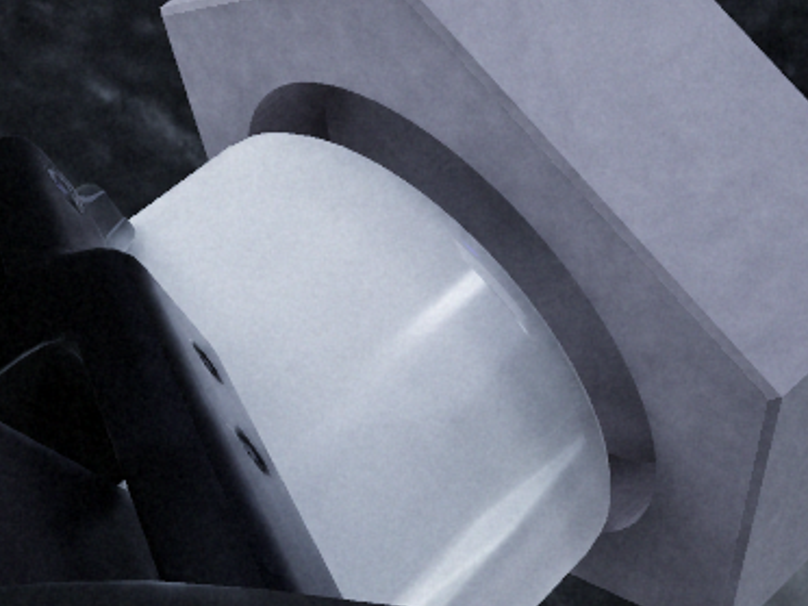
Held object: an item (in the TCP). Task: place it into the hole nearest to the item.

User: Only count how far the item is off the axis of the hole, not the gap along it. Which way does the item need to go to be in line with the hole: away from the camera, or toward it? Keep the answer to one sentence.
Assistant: It needs to go toward the camera.

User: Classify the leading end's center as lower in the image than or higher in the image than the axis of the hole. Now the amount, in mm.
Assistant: 0.4 mm lower

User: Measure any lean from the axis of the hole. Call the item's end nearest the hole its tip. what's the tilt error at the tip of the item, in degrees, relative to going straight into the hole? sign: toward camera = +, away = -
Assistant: -3.4°

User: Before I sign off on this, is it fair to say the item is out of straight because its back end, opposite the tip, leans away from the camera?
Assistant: No

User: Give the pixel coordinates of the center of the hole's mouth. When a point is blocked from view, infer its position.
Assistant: (431, 320)

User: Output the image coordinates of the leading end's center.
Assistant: (404, 348)

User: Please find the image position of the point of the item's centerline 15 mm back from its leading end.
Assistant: (320, 422)

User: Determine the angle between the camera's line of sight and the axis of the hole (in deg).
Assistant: 67.2

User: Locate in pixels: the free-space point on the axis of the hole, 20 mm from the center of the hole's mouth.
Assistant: (315, 420)

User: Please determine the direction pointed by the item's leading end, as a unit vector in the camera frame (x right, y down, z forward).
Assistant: [0.73, -0.62, 0.28]

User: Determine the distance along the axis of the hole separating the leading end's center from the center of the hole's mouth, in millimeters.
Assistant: 4.5

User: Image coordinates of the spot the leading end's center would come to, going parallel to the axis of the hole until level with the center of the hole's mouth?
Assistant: (430, 326)
